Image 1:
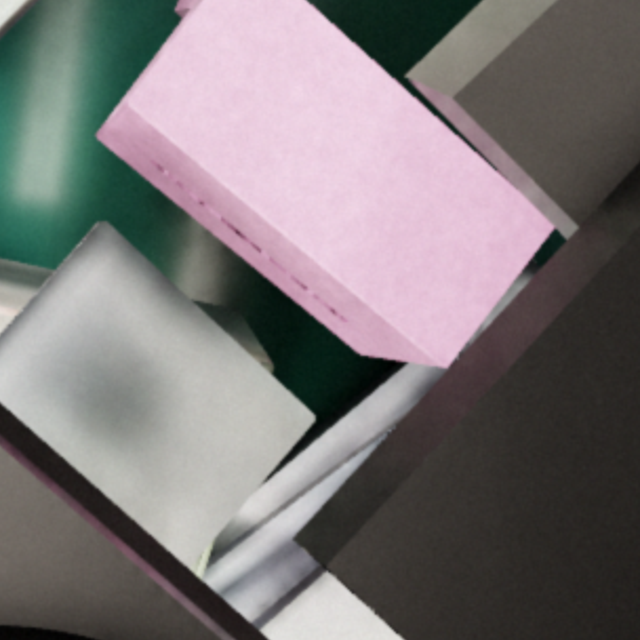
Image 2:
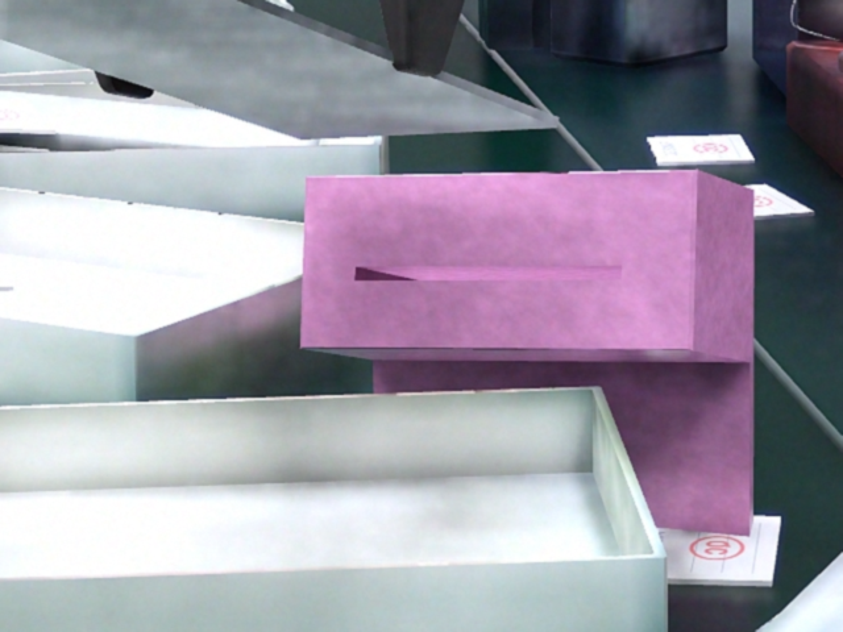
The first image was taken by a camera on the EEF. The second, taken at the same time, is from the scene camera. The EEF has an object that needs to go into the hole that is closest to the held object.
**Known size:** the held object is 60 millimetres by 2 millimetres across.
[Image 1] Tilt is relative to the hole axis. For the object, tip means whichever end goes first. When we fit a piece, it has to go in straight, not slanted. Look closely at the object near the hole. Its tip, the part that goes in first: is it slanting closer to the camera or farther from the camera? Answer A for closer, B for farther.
B

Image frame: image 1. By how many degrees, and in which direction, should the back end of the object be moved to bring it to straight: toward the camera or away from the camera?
3.5°, away from the camera

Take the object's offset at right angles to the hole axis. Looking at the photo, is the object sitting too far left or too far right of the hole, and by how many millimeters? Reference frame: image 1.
Too far right, 3.3 mm

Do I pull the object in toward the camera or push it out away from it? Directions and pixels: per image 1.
Push it out away from the camera, 27.7 mm.

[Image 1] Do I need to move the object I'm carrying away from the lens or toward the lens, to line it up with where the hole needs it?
I need to move it away from the lens.

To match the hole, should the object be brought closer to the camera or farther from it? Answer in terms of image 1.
Farther

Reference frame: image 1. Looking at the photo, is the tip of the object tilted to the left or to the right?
To the right.
